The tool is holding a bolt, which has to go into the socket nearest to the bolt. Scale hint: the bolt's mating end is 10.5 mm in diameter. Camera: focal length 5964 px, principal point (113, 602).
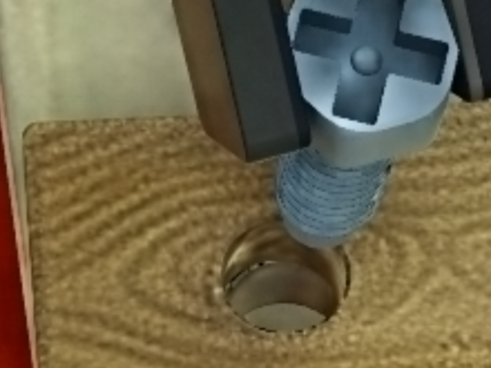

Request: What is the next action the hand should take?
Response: Swing the bolt's rear end 3° to the left and 10° further from the camera, pivoting on its bottom. Shift the bolt 0.0031 m to the left and 0.0052 m nearer to the camera. Then guide it straight in.
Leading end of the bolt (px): (320, 212)
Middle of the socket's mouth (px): (283, 273)
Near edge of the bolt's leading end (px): (315, 250)
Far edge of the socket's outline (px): (290, 218)
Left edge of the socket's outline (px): (221, 266)
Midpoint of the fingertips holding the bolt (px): (367, 107)
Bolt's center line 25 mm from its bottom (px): (343, 136)
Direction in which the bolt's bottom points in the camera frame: [-0.06, 0.24, 0.97]
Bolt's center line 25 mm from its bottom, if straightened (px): (333, 97)
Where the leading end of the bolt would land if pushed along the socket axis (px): (317, 233)
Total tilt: 10°
